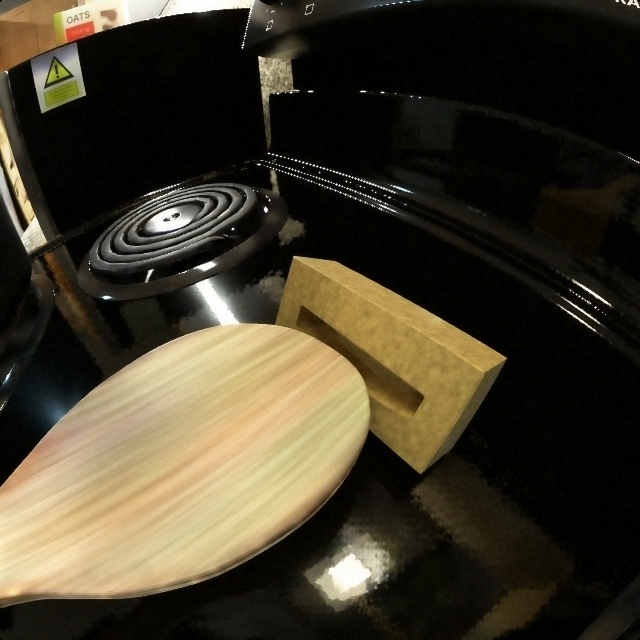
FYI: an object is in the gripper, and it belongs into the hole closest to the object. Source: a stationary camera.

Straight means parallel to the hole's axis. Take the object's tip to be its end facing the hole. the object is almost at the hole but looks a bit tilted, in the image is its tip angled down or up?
its tip is angled up.
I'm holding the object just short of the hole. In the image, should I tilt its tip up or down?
Down
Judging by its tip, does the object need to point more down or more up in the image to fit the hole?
down
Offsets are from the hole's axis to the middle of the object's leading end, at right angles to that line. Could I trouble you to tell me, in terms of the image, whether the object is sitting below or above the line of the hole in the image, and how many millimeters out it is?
Above, 3.5 mm
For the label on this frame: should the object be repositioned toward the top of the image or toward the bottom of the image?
Bottom
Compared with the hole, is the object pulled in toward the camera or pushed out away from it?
Pushed out
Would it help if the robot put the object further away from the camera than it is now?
No
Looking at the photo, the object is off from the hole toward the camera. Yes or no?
No
